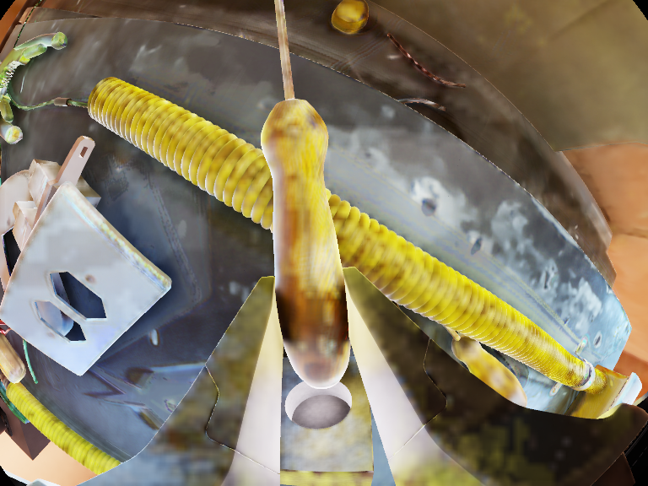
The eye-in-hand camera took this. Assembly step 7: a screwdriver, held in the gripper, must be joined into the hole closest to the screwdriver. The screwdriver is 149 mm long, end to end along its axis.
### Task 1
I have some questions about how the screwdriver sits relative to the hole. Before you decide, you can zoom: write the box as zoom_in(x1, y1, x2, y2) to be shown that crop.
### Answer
zoom_in(180, 180, 470, 470)
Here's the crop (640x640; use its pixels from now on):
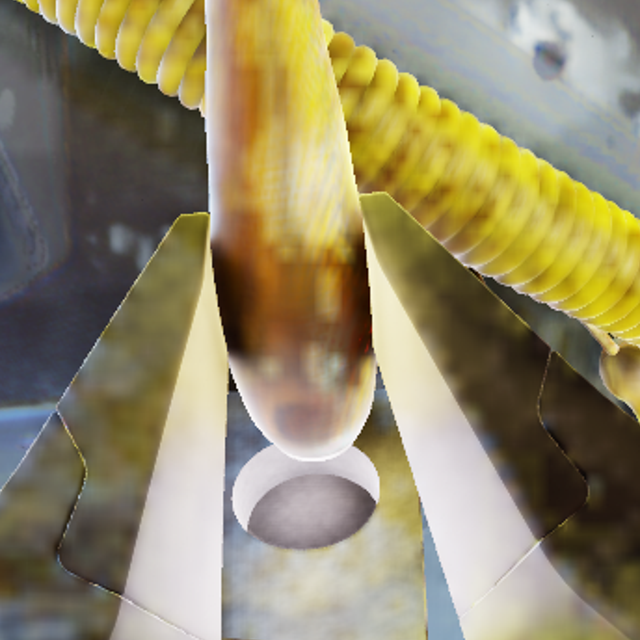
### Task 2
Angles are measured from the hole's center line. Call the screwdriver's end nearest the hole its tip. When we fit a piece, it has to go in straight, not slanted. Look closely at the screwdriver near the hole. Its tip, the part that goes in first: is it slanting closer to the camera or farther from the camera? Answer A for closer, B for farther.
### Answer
A
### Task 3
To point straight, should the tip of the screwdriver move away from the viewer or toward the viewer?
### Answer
away
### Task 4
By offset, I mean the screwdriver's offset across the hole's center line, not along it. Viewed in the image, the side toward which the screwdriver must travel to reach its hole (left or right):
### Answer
Left
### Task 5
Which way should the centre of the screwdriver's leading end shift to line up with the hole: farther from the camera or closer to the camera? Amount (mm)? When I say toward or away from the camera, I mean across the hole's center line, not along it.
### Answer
8.6 mm closer
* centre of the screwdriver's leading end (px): [319, 437]
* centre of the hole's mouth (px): [305, 490]
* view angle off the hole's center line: 30°
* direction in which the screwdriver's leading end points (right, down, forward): [0.11, 0.92, 0.37]
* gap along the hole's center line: 1.8 mm
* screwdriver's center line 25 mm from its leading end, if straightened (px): [301, 332]
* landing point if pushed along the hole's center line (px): [320, 443]
